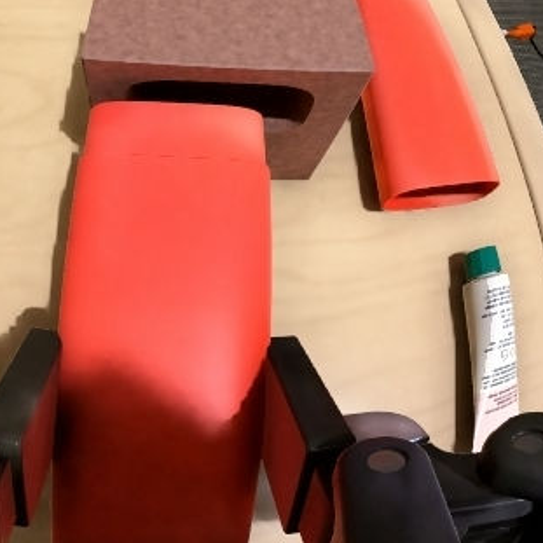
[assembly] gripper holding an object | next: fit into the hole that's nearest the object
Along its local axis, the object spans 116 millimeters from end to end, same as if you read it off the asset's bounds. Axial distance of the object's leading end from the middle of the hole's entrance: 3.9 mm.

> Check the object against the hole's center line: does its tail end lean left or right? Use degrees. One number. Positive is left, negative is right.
0
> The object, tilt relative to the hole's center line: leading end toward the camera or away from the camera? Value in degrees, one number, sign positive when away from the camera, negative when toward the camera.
-2
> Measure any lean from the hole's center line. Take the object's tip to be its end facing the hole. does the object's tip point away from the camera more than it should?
no
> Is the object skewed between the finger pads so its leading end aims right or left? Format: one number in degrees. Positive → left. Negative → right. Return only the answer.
0
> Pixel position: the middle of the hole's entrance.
[219, 109]
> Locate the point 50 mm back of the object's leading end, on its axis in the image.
[163, 335]
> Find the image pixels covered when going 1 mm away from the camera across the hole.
2.2
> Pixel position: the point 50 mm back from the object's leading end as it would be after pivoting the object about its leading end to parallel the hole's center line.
[162, 334]
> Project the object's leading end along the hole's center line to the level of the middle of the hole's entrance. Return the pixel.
[177, 107]
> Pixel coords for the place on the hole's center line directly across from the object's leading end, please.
[219, 122]
